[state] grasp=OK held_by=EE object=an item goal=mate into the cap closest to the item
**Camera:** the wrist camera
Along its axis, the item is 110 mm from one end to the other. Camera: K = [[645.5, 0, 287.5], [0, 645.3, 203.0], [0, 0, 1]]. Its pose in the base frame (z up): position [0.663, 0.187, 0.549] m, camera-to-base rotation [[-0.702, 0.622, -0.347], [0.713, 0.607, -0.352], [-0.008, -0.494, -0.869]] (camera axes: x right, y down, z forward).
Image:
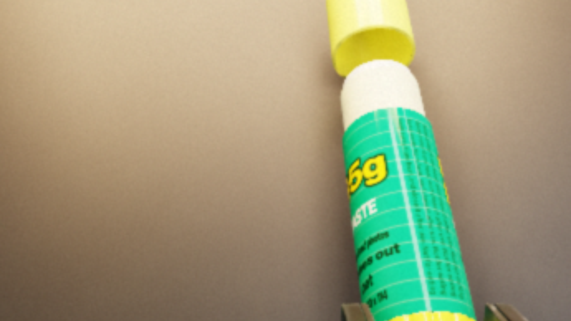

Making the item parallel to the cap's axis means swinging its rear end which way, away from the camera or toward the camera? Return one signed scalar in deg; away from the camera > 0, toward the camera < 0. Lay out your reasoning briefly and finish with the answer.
If it were straight, the item would be seen about 51° from end-on
It's seen about 46° from end-on
Its rear end leans 51 - 46 = 5° toward the camera, so its leading end points away from the camera
Answer: 5
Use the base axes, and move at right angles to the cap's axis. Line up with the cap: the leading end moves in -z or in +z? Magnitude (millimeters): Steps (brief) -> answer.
Move right ≈ 0.1 mm, along [-0.72, 0.66, 0.21]
Move away from the camera ≈ 0.5 mm, along [-0.16, 0.14, -0.98]
z: 0.1 × 0.21 + 0.5 × -0.98 = -0.5 mm
Answer: -z, 0.5 mm
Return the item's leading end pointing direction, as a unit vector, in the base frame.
[-0.68, -0.73, -0.09]
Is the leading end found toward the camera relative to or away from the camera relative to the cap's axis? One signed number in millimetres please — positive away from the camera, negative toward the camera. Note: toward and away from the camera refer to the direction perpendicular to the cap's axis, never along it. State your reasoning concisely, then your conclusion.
Leading end at (377, 85), cap at (373, 56)
Gap along the axis ≈ 13.9 mm
Pushed straight in, it lands at (373, 55)
Its miss has a component of 1.0 px toward the camera
Scale that way ≈ 1.87 px/mm
Offset = 1.0 / 1.87 = 0.5 mm
Answer: -0.5
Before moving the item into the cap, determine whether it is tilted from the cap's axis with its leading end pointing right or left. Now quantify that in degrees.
Left, 1°
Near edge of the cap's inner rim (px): (369, 29)
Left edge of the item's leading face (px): (342, 91)
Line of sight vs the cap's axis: 49°
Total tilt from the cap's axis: 5°
